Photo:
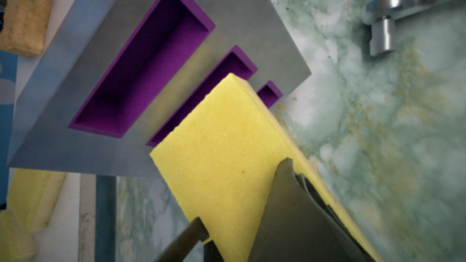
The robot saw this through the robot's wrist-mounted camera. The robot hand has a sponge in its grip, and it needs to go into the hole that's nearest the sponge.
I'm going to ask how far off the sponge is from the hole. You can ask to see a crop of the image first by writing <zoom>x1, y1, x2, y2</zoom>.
<zoom>60, 0, 290, 230</zoom>
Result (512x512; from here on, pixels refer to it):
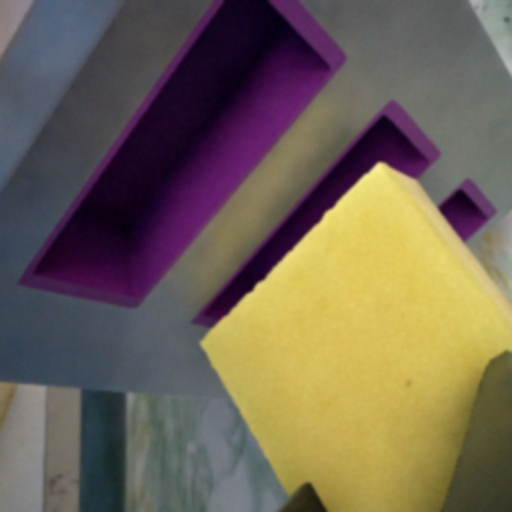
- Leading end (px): [302, 260]
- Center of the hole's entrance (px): [314, 238]
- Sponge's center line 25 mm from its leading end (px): [355, 340]
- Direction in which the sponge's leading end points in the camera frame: [-0.56, -0.80, 0.22]
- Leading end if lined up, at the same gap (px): [322, 251]
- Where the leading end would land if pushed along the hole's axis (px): [295, 246]
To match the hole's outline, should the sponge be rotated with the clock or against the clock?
with
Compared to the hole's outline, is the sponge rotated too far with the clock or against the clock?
against
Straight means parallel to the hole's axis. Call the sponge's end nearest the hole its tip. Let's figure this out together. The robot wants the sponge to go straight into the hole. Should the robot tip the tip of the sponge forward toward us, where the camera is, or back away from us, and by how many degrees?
Back away from us, 20 degrees.
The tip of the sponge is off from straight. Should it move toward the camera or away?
away
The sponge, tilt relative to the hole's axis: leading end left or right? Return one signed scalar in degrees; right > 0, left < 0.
-5
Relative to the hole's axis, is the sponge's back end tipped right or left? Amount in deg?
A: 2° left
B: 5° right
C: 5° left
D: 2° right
B
